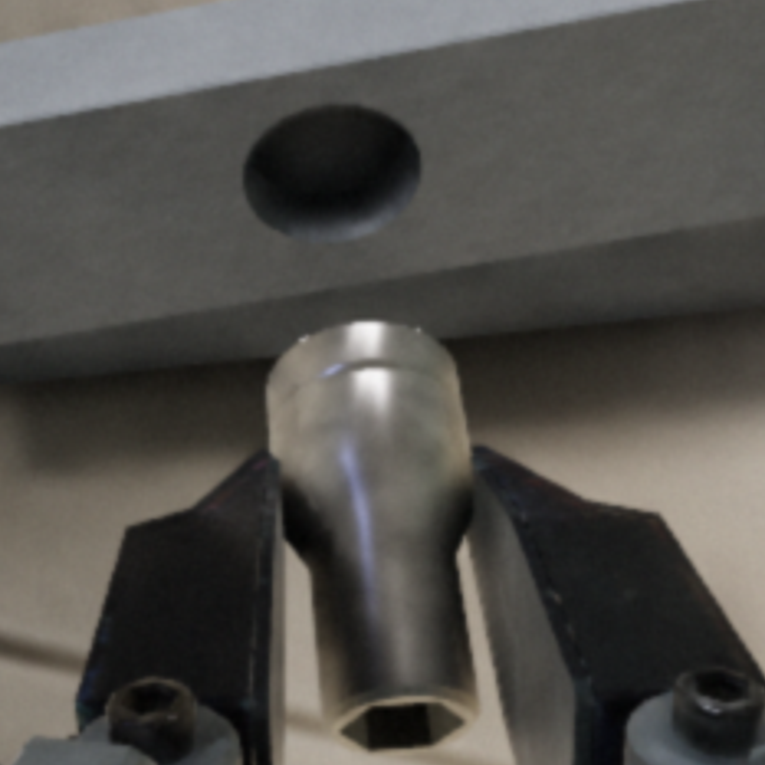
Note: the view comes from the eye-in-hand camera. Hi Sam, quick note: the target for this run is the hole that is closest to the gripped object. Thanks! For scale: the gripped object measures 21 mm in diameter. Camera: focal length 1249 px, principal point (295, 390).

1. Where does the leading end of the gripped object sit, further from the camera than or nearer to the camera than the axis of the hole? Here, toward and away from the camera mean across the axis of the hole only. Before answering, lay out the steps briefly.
Leading end at (359, 371), hole at (332, 177)
Gap along the axis ≈ 37.0 mm
Pushed straight in, it lands at (329, 157)
Its miss has a component of 20.3 px nearer to the camera
Scale that way ≈ 5.81 px/mm
Offset = 20.3 / 5.81 = 3.5 mm
Answer: Nearer
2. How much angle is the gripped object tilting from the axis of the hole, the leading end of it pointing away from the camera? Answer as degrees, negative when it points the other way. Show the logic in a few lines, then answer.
If it were straight, the gripped object would be seen about 50° from end-on
It's seen about 52° from end-on
Its rear end leans 52 - 50 = 2° further from the camera, so its leading end points nearer to the camera
Answer: -2
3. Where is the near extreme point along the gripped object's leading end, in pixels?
(351, 312)
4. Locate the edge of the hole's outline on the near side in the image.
(322, 105)
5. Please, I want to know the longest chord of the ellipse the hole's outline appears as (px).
180 px
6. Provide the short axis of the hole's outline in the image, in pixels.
137 px
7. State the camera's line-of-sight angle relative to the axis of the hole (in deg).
41 degrees
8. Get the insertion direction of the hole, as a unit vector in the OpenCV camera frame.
[-0.07, -0.77, 0.63]
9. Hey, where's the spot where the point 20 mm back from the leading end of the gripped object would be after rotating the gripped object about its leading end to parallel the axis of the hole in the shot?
(380, 519)
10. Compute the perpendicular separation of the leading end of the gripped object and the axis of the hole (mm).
3.5 mm
